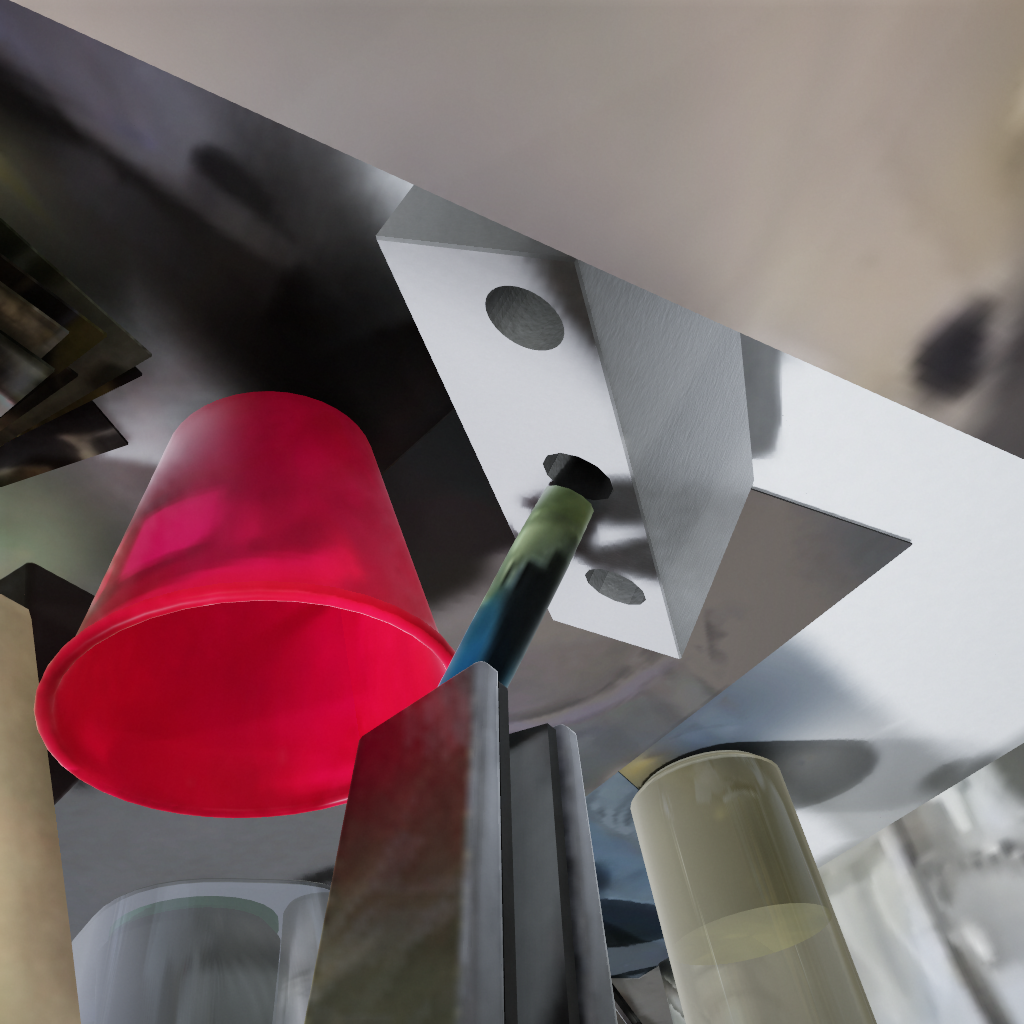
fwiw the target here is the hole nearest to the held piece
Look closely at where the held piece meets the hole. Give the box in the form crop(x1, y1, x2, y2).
crop(400, 420, 680, 700)
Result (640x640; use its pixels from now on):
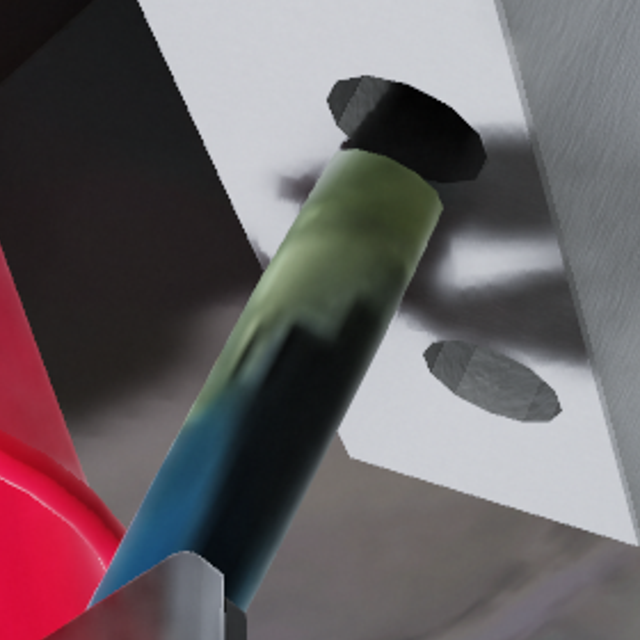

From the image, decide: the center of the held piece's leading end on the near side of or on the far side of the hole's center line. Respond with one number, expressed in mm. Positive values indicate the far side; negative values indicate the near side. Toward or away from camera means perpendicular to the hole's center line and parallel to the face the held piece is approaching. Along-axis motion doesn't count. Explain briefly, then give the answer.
Leading end at x=386, y=184, hole at x=406, y=130
Gap along the axis ≈ 1.5 mm
Pushed straight in, it lands at x=393, y=169
Its miss has a component of 40.2 px to the far side
Scale that way ≈ 6.39 px/mm
Offset = 40.2 / 6.39 = 6.3 mm
=> 6.3

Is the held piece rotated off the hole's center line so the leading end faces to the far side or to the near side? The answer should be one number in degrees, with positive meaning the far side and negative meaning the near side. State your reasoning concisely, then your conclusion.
Leading end at x=386, y=184
30 mm back along its center line: x=212, y=520
If it were straight, that would be at x=215, y=514
The difference has a component of 7.5 px to the far side
At about 4.42 px/mm, that's 7.5 / 4.42 = 1.7 mm
Its tail end leans asin(1.7 / 30) = 3° that way, so its leading end points to the near side
=> -3

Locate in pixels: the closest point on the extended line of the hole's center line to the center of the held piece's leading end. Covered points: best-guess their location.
x=398, y=146
